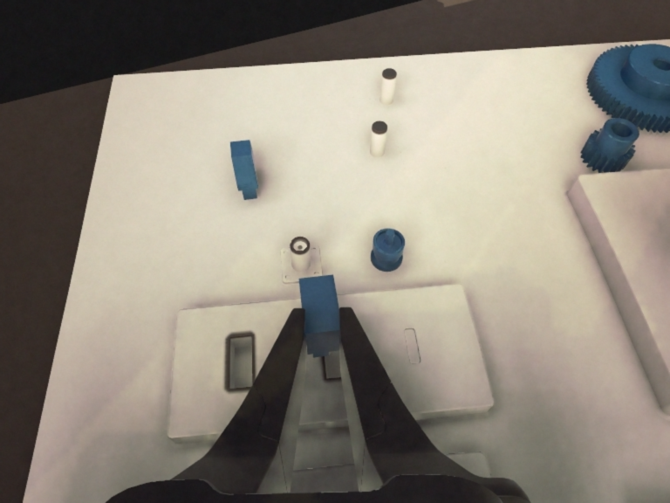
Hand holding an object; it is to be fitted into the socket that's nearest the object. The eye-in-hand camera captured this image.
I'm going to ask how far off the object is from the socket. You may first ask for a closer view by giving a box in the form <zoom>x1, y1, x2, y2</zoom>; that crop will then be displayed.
<zoom>240, 260, 370, 390</zoom>
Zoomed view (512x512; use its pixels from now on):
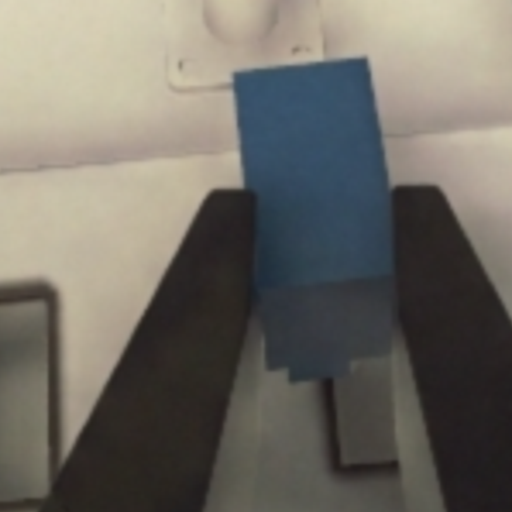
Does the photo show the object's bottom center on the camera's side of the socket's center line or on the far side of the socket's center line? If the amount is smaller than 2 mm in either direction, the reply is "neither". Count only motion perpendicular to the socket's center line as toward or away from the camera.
Far side
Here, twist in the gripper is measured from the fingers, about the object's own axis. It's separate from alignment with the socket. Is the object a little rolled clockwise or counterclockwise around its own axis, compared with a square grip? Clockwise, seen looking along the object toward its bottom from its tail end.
Counterclockwise
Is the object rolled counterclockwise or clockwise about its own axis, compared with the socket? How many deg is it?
Counterclockwise, 2°
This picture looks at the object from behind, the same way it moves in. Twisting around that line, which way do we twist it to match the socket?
Clockwise.
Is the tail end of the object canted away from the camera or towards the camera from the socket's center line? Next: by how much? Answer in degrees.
Away, 1°
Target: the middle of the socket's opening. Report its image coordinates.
(389, 359)
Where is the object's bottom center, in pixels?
(319, 296)
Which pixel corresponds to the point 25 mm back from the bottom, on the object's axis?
(314, 176)
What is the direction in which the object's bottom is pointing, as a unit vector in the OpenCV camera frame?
[-0.01, 0.55, 0.83]
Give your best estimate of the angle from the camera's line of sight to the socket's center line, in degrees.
21°
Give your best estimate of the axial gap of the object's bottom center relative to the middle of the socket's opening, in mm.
4.3 mm
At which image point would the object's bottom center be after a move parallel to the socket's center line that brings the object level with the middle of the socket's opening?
(320, 313)
